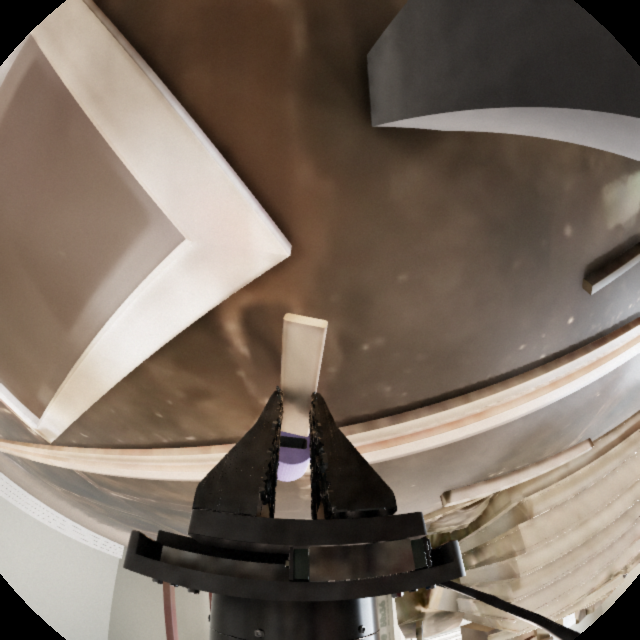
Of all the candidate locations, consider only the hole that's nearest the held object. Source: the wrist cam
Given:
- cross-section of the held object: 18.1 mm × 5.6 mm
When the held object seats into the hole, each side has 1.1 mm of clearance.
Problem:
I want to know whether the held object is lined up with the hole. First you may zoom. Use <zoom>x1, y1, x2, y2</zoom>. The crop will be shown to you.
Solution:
<zoom>240, 360, 360, 480</zoom>
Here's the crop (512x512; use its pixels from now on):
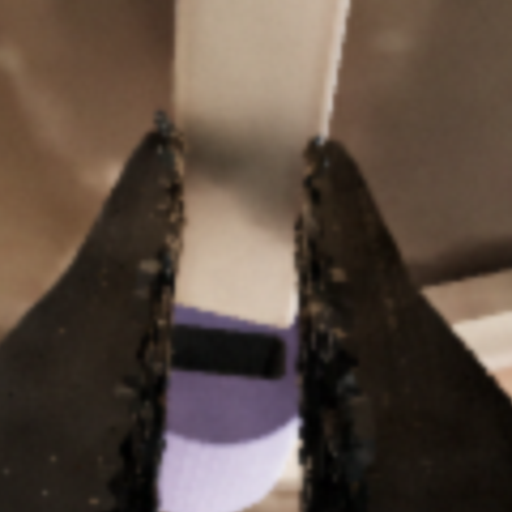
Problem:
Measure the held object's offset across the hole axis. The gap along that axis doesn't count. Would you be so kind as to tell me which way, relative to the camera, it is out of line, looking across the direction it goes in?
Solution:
Toward the camera
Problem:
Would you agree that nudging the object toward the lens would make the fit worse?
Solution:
Yes
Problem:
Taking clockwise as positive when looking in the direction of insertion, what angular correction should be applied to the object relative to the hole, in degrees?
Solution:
-11°
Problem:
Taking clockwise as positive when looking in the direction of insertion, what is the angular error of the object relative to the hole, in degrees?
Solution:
11°
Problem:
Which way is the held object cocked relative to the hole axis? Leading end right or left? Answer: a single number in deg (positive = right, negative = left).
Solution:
5
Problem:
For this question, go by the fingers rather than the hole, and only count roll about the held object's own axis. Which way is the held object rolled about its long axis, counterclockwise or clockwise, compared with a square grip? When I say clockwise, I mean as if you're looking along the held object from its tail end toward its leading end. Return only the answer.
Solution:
clockwise
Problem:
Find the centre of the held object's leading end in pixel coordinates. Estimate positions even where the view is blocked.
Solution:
[233, 299]
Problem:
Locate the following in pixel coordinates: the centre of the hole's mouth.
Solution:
[216, 351]
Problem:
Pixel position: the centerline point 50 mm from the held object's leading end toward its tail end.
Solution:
[256, 56]
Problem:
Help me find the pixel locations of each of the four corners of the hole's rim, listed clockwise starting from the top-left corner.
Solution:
[153, 322], [281, 336], [280, 379], [149, 365]
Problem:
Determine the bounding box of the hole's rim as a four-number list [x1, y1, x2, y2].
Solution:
[149, 322, 281, 379]
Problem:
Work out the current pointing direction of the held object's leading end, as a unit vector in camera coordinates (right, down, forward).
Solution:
[-0.12, 0.82, 0.56]
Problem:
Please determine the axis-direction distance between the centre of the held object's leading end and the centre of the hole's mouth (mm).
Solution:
20 mm
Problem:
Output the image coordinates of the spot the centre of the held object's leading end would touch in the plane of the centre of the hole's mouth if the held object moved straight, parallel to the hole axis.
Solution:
[215, 366]
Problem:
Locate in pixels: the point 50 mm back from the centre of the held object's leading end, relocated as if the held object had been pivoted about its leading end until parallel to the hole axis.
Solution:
[295, 66]
